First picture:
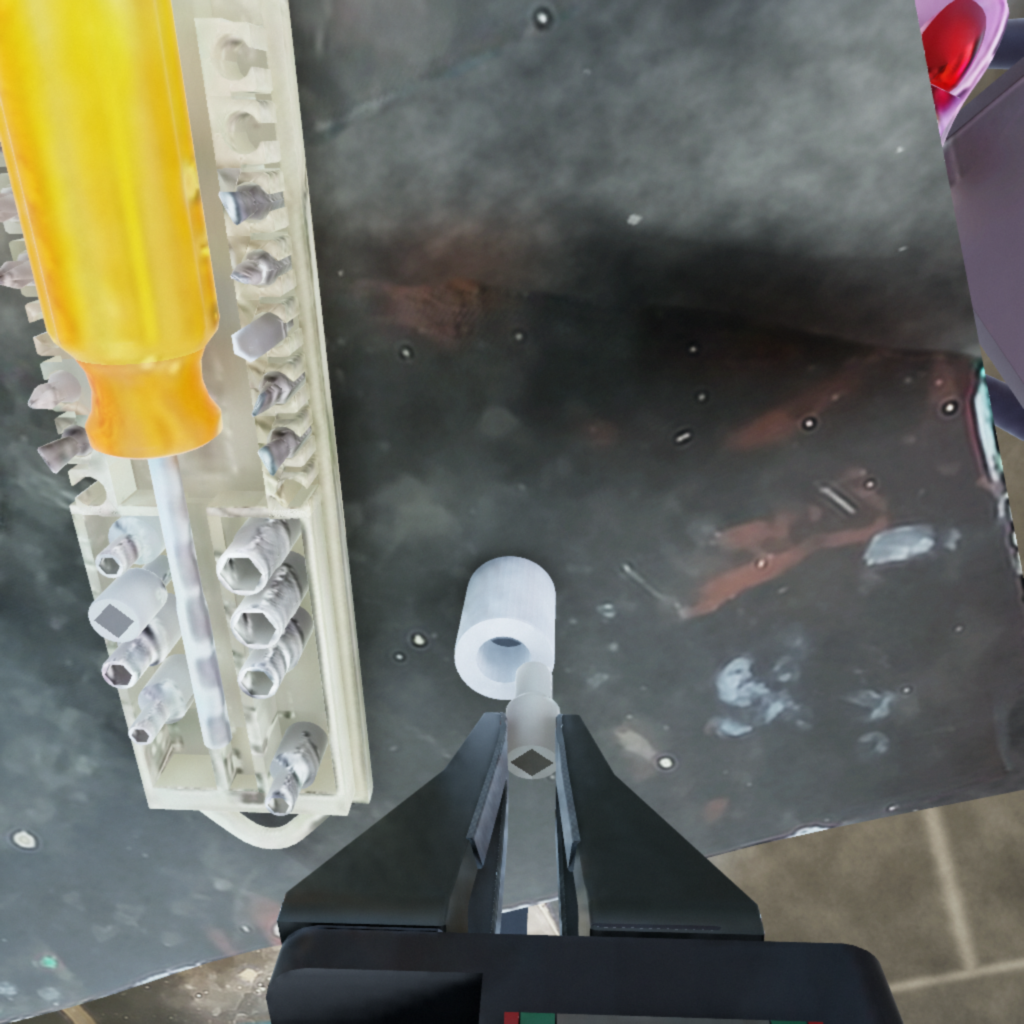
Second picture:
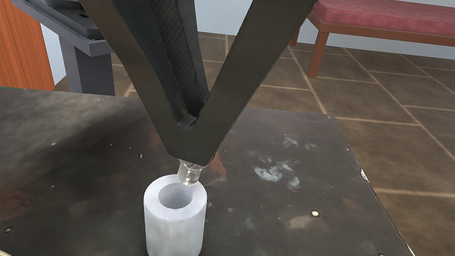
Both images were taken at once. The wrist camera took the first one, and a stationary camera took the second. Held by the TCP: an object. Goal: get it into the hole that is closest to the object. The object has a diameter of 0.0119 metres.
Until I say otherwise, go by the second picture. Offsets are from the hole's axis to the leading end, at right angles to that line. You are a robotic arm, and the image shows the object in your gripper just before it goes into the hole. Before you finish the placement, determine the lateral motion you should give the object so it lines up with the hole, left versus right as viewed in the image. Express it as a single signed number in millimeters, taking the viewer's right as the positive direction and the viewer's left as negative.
-4.2 mm
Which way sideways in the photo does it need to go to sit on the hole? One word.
left
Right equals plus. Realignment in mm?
-4.2 mm
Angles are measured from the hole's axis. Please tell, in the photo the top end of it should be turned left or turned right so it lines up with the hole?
left
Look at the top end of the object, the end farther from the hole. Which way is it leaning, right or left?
Right
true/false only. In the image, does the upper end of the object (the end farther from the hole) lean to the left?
false
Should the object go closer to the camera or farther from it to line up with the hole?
Closer
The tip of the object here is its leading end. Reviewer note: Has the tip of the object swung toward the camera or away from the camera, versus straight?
The tip has swung 4° away from the camera.
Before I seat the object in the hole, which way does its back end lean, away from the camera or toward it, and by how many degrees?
Toward the camera, by 4 degrees.
